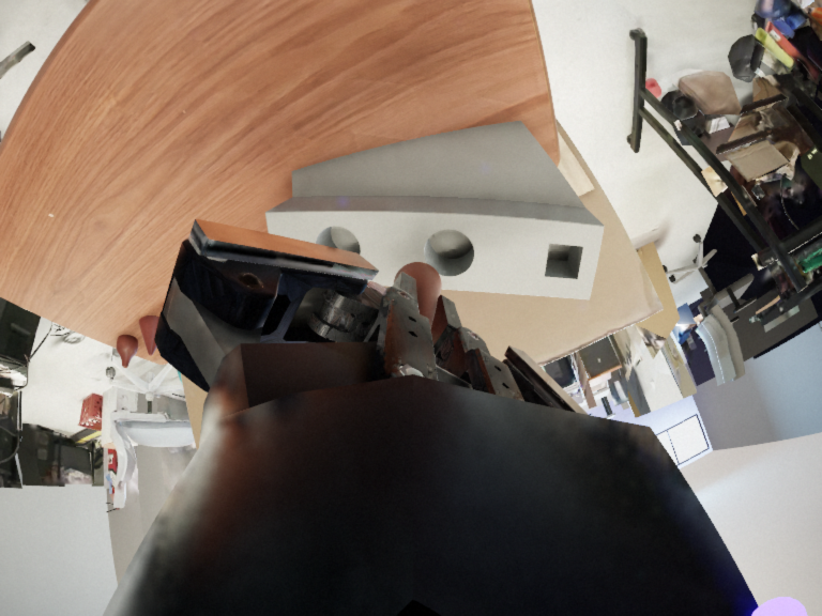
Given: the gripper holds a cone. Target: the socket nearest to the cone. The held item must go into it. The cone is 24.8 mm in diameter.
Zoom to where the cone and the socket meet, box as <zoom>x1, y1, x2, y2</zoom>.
<zoom>350, 190, 530, 370</zoom>
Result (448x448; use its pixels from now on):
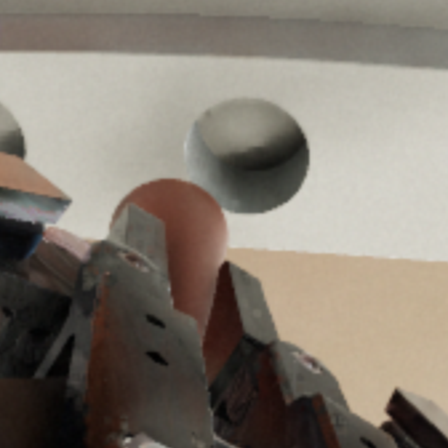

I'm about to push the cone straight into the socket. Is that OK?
Not yet. Swing the cone's rear end 7° left and 13° to the far side, pivoting on its leading end. Shift the cone 12.2 mm right and 8.0 mm to the near side. Then slide it straight in.

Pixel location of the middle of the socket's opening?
(246, 157)

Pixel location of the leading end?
(168, 237)

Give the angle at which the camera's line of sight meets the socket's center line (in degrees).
22°

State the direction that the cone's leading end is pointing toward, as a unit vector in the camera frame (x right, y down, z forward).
[0.00, -0.32, 0.95]

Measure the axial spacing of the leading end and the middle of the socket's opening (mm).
33.9 mm

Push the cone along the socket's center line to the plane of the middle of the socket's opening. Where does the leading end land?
(189, 174)

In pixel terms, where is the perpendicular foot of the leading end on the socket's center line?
(235, 218)
